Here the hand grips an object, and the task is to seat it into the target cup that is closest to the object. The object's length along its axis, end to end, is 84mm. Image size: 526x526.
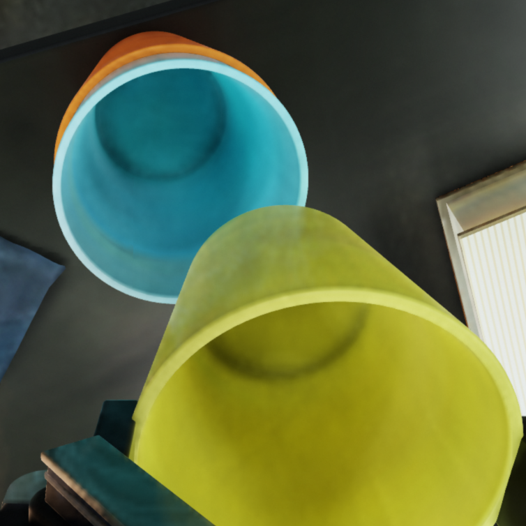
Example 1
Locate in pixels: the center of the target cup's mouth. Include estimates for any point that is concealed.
(183, 192)
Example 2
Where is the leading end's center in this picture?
(279, 295)
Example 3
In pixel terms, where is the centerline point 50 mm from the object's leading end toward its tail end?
(301, 383)
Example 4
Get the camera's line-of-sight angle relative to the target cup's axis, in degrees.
22.2 degrees
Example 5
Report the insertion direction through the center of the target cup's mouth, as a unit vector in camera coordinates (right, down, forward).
[-0.14, -0.53, 0.84]
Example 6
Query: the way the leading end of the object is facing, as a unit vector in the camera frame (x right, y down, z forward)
[-0.03, -0.47, 0.88]
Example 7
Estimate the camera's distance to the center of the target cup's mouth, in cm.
24.6 cm
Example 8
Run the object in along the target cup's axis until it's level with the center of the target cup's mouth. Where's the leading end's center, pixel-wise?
(259, 249)
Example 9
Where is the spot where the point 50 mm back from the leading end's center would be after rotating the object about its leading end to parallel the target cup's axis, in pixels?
(323, 395)
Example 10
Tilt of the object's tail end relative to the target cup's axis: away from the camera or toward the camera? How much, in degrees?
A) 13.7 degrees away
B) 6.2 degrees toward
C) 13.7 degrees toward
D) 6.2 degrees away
B
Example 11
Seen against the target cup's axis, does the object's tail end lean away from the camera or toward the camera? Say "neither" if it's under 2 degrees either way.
toward
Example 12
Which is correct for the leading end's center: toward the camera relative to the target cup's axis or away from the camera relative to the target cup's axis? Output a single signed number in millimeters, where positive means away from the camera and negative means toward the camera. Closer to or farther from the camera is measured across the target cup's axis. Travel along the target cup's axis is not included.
27.7
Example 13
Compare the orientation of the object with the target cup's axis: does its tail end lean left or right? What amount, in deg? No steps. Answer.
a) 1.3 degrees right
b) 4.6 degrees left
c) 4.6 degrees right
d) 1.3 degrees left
b
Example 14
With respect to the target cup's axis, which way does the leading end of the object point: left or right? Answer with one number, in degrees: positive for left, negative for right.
-4.6
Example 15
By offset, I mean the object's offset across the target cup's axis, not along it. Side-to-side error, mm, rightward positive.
16.4 mm
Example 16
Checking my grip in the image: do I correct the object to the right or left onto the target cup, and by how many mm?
Left, 16.4 mm
